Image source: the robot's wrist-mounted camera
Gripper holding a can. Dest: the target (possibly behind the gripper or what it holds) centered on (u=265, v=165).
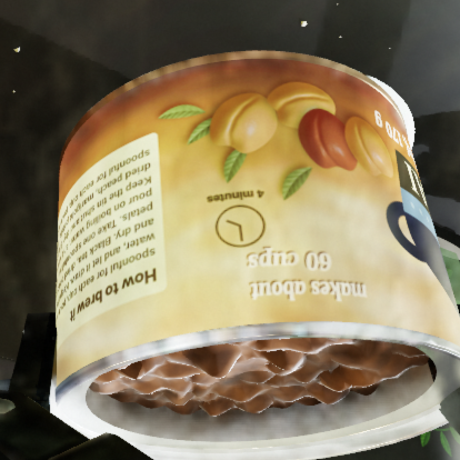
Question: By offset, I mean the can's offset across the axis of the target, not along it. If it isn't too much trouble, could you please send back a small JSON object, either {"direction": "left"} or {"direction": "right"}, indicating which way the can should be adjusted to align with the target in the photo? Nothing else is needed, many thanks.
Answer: {"direction": "right"}
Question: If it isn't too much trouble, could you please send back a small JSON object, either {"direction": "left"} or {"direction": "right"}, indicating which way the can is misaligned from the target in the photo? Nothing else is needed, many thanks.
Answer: {"direction": "left"}
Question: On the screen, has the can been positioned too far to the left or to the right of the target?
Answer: It has been positioned too far to the left.
